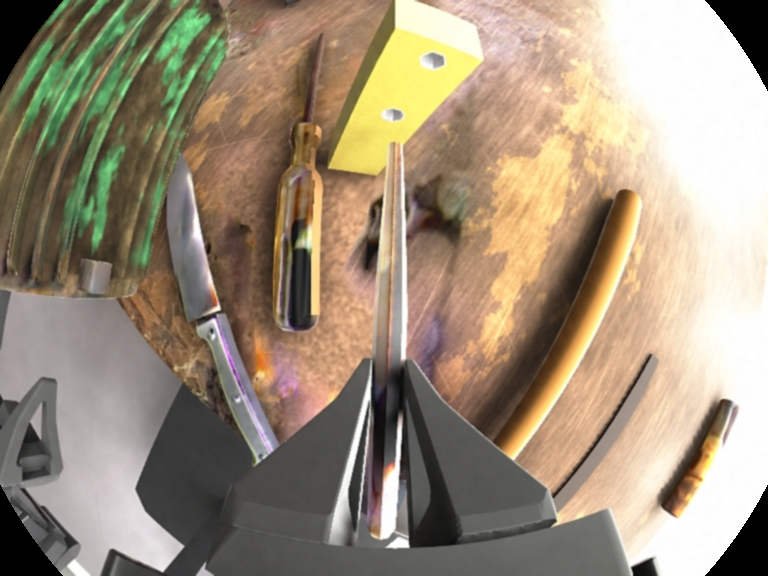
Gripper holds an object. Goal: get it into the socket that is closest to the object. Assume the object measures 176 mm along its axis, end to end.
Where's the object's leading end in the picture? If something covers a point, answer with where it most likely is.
(395, 145)
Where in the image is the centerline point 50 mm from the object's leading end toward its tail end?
(391, 260)
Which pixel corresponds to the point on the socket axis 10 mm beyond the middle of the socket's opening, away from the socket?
(392, 132)
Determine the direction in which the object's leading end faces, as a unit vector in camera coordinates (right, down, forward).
[0.04, -1.00, 0.05]
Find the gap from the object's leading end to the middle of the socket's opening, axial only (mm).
18.2 mm
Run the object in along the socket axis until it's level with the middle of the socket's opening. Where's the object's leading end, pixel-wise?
(396, 112)
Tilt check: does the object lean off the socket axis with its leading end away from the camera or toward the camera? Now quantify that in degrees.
0 deg
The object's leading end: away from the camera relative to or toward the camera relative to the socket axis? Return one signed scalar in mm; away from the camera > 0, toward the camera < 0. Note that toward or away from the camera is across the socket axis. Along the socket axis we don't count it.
-2.5
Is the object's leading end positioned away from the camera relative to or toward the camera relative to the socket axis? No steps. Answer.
Toward
